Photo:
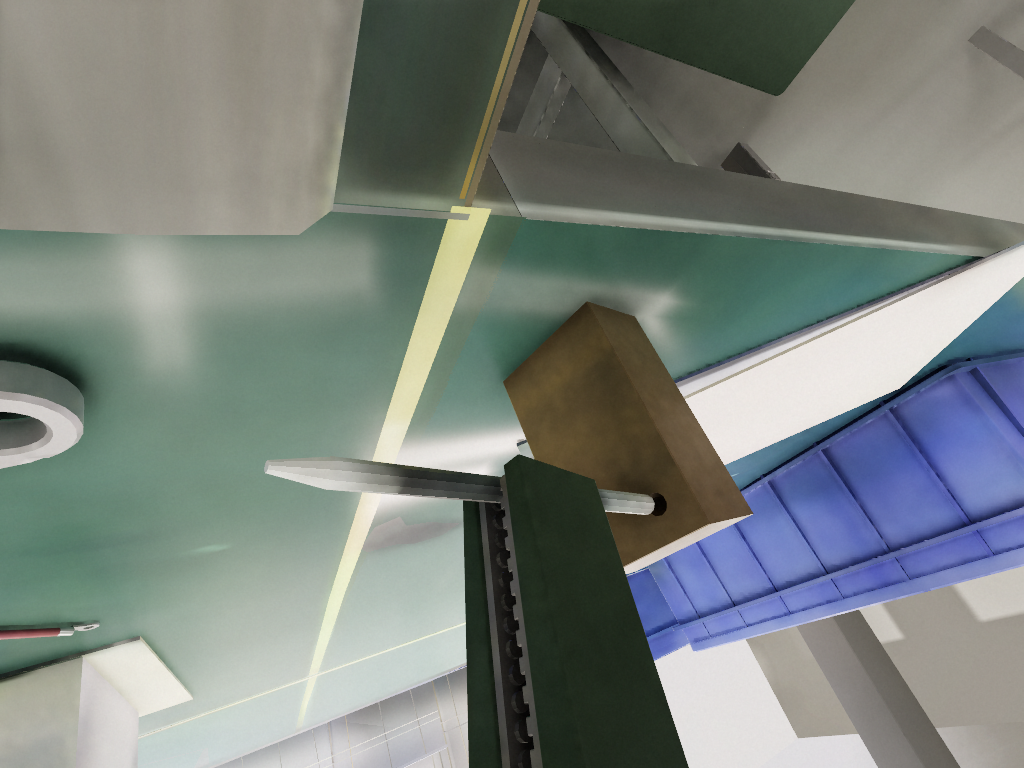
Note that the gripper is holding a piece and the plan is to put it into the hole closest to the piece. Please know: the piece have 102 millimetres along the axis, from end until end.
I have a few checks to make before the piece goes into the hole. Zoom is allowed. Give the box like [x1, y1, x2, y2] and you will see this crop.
[600, 440, 700, 540]
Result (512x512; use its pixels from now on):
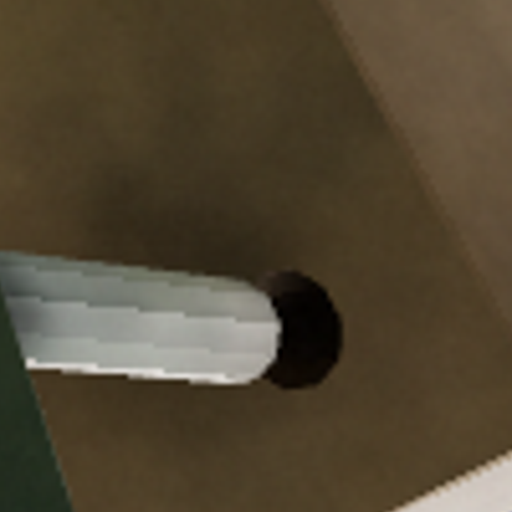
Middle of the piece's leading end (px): (246, 332)
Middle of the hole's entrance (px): (288, 329)
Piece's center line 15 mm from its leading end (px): (79, 315)
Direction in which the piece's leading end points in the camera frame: [0.74, 0.21, 0.64]
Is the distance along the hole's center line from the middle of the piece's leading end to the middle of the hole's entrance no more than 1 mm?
Yes
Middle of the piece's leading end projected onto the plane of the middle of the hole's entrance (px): (253, 331)
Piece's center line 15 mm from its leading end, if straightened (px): (89, 355)
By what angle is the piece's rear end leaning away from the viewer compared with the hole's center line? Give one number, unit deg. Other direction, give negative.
1
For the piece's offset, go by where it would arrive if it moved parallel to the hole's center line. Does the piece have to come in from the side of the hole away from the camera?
Yes
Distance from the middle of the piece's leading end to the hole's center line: 2.2 mm
